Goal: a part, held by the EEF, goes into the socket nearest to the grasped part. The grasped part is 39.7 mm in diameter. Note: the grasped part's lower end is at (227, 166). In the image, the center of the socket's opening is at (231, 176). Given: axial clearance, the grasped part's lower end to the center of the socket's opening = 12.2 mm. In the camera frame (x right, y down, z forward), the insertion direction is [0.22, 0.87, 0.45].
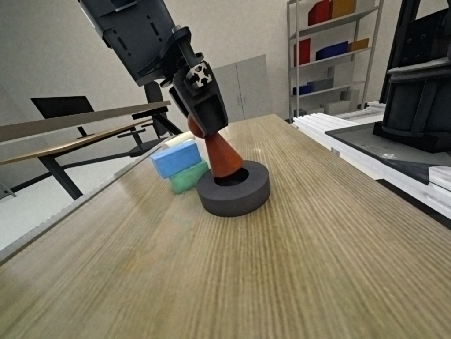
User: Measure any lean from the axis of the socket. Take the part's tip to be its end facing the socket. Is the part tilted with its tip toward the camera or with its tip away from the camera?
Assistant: It's tilted 3° with its tip away from the camera.

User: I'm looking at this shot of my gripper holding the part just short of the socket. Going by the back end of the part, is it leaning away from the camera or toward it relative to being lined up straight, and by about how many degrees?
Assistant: Toward the camera, 3°

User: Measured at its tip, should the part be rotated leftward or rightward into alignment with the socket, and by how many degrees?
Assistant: Leftward, 13°

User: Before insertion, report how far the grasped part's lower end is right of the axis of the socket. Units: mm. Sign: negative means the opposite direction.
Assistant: -2

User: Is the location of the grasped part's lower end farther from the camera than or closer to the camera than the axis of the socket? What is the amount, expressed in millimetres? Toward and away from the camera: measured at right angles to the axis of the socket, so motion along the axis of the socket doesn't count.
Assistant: Hard to tell from this view: somewhere between 3 mm closer and 7 mm farther. A closer look or another angle would help.

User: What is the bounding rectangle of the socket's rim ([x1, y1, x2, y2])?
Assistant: [213, 167, 248, 186]

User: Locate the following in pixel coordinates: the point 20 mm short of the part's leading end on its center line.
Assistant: (220, 152)

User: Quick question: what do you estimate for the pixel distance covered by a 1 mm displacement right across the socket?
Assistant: 0.8

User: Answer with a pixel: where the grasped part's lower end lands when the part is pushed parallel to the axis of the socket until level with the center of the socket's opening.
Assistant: (229, 175)
